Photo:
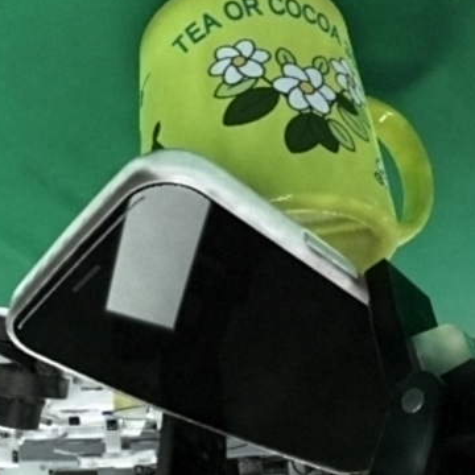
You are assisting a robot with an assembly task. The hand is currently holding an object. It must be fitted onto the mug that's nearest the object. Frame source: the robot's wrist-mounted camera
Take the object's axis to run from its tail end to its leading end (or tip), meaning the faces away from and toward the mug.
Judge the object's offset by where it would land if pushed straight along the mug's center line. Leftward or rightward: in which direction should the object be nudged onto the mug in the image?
Rightward
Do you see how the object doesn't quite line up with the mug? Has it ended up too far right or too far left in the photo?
It's ended up too far left.
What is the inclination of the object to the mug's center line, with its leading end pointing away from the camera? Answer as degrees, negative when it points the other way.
20
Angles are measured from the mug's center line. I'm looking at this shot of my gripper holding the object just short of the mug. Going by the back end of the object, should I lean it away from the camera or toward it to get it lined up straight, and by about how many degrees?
Away from the camera, 20°
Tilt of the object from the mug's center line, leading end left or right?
right
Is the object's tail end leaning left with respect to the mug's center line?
yes
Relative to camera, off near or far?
Near
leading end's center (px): (268, 340)
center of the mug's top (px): (273, 265)
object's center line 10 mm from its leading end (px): (271, 369)
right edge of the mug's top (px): (398, 248)
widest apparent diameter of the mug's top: 257 px
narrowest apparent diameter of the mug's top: 105 px
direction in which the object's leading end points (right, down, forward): [-0.08, -0.68, 0.72]
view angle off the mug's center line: 67°
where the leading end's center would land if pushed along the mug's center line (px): (256, 249)
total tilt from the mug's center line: 20°
